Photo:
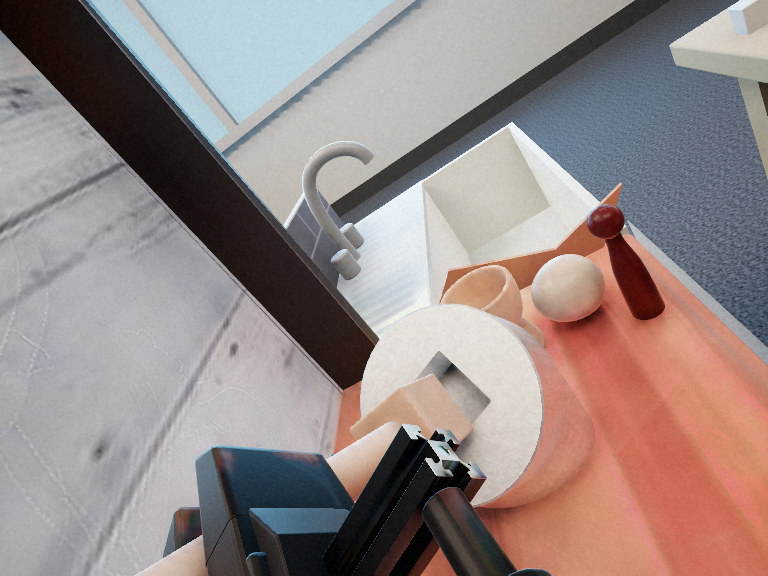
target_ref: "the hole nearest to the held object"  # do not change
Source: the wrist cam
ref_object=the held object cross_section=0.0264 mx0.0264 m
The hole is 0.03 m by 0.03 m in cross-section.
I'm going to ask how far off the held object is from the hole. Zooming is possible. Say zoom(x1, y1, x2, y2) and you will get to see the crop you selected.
zoom(300, 276, 600, 576)
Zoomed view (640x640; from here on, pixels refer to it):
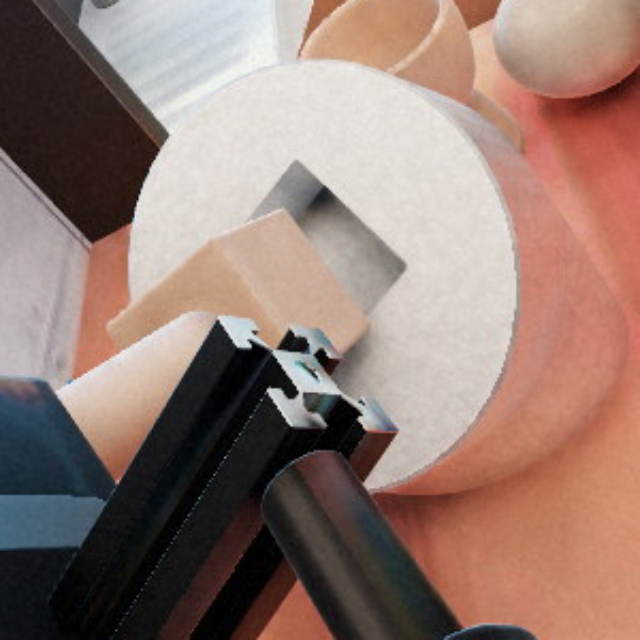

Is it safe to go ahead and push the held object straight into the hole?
Not yet. Tilt the held object's rear end 10.3 deg up in the image and 4.0 deg farther from the camera, pivoting on its leading end. Turn it 12.6 deg counterclockwise, as seen from its rear end. Move the held object 6.1 mm up in the image and 3.7 mm closer to the camera. Then push it straight in.

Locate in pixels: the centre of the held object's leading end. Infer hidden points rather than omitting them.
(276,304)

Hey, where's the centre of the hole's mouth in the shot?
(302,268)

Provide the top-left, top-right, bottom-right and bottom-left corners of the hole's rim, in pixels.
(296,157), (409,265), (309,385), (206,271)

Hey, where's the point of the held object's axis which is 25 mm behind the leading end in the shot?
(223,339)

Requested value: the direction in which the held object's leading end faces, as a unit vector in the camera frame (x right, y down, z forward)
[0.44, 0.01, 0.90]

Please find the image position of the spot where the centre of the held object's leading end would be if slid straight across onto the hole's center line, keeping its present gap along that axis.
(291,269)

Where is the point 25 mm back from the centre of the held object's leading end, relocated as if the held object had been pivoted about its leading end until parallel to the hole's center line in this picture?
(210,312)

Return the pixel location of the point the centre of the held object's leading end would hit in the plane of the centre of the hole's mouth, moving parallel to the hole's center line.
(288,303)
